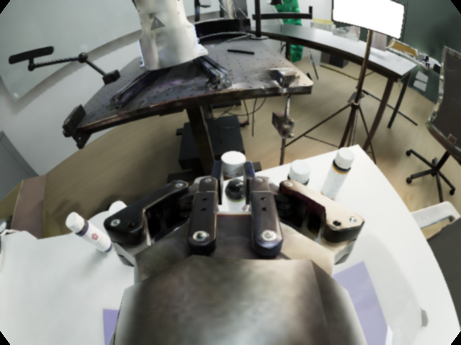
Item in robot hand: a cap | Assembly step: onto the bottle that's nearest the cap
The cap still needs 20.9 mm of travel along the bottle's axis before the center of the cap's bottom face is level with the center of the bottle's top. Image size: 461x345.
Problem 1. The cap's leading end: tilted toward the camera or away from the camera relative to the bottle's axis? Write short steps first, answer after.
If it were straight, the cap would be seen about 41° from end-on
It's seen about 53° from end-on
Its top leans 53 - 41 = 12° away from the camera, so its leading end points toward the camera
Final answer: Toward
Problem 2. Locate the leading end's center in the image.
[233, 170]
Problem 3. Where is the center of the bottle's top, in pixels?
[235, 184]
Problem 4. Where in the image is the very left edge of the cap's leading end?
[221, 170]
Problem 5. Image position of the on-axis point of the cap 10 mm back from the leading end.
[233, 161]
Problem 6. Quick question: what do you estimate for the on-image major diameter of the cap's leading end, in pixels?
24 px
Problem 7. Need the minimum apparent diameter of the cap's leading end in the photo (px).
15 px
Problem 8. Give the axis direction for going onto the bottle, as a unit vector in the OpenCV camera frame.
[0.11, 0.65, 0.75]
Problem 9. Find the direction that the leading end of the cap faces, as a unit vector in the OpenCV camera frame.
[0.00, 0.79, 0.61]
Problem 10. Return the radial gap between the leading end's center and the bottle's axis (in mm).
0.4 mm
